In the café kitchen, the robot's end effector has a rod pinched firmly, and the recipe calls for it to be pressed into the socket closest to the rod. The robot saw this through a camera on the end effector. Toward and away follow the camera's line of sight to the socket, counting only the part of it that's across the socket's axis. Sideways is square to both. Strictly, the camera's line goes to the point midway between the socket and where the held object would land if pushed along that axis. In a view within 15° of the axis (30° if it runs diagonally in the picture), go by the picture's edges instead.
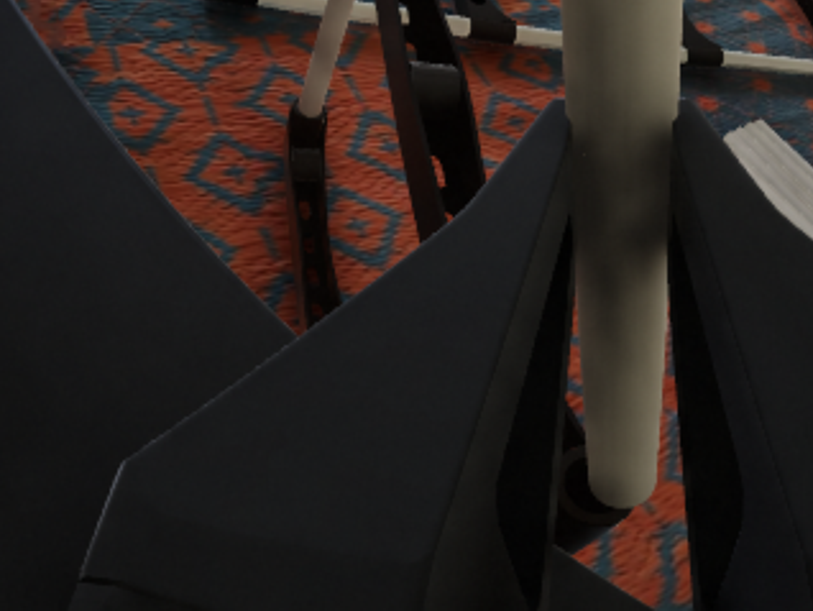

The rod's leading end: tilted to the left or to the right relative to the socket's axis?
Right
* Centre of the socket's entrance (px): (594, 485)
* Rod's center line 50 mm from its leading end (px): (622, 350)
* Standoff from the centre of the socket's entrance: 6.4 mm
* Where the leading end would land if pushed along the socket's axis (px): (609, 490)
